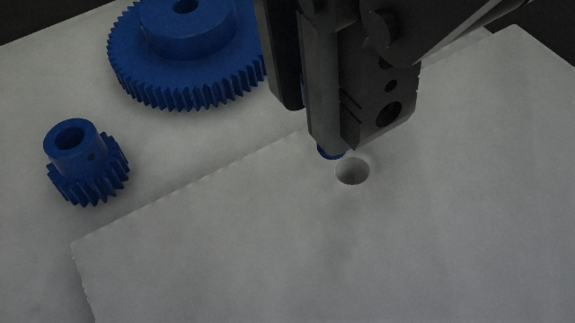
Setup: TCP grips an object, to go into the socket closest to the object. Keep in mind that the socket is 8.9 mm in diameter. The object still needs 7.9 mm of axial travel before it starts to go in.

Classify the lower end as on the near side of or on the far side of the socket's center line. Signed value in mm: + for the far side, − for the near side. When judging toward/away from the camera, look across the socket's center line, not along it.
1.5
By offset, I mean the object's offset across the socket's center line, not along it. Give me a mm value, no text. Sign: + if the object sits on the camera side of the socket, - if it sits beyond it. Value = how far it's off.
-1.5
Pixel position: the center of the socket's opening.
[352, 170]
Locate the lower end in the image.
[332, 148]
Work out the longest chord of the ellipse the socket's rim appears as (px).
34 px
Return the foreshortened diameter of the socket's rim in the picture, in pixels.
27 px
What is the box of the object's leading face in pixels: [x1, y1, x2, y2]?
[317, 136, 347, 160]
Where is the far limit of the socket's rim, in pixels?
[351, 156]
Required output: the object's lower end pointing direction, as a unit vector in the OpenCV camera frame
[0.10, 0.59, 0.80]
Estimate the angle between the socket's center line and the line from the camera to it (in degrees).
35.6 degrees
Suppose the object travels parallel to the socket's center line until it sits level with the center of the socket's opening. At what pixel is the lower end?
[332, 166]
